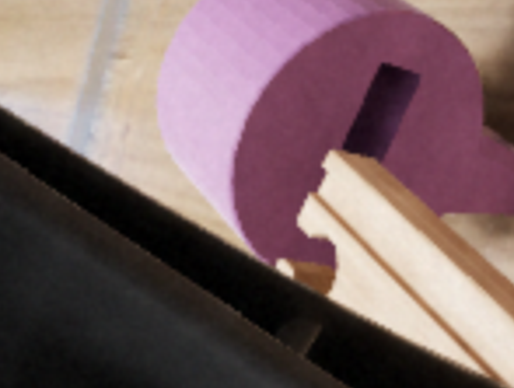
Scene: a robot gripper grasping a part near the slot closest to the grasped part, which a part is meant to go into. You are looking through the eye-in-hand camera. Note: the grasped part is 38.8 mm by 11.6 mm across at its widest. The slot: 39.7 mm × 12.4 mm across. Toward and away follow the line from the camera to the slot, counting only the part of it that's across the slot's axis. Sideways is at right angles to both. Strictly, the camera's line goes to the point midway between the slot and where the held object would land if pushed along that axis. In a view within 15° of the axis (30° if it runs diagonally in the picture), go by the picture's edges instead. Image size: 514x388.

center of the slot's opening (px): (365, 149)
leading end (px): (310, 241)
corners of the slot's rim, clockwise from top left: (381, 61), (423, 74), (349, 234), (305, 225)
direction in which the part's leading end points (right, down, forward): [-0.54, -0.30, 0.78]
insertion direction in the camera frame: [-0.54, -0.28, 0.79]
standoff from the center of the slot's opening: 2.48 cm
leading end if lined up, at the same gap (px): (425, 201)
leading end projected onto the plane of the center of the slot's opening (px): (255, 183)
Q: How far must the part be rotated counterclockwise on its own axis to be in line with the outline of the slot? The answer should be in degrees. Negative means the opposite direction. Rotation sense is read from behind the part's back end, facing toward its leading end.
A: -1
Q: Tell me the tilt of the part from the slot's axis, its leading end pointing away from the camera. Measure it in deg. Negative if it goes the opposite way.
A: -1
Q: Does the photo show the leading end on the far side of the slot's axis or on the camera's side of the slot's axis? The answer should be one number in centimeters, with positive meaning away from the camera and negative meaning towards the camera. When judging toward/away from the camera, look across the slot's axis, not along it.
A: -1.59
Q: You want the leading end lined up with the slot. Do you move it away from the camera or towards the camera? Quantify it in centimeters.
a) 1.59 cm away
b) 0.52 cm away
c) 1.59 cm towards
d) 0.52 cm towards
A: a
